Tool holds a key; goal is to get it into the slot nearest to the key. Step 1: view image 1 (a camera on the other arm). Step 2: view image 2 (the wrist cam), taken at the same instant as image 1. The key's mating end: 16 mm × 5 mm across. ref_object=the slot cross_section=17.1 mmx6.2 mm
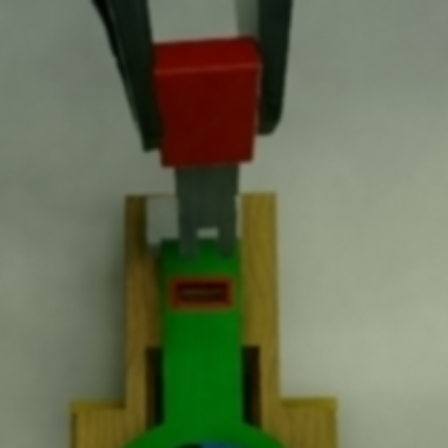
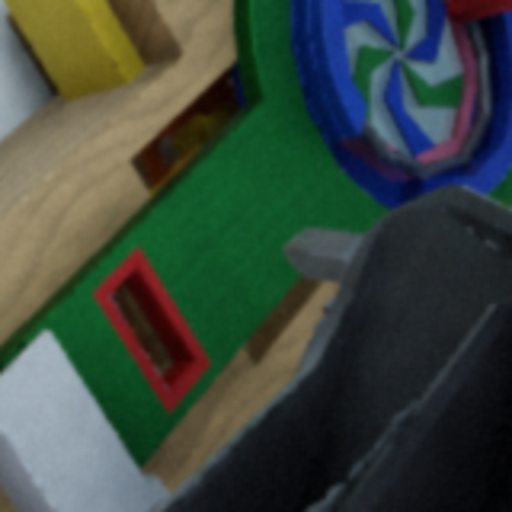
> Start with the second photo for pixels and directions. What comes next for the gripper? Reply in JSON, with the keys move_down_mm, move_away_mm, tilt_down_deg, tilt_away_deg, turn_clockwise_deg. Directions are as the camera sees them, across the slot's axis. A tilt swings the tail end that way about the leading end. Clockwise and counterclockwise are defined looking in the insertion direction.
{"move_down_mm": 4.2, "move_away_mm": -2.7, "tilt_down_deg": -10, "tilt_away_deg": 14, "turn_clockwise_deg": 3}
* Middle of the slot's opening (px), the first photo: (201, 293)
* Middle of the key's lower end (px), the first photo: (207, 258)
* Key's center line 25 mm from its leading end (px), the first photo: (206, 178)
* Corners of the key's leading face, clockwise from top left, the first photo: (183, 255), (231, 252), (232, 261), (183, 264)
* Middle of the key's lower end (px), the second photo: (311, 280)
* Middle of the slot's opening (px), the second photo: (153, 329)
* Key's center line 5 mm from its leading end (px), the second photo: (331, 283)
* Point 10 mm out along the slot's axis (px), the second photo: (197, 324)
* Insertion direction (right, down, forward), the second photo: [-0.68, 0.22, 0.71]
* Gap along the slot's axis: 31.5 mm
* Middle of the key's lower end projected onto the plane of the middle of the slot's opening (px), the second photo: (163, 300)
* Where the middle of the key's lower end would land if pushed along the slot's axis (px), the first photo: (207, 305)
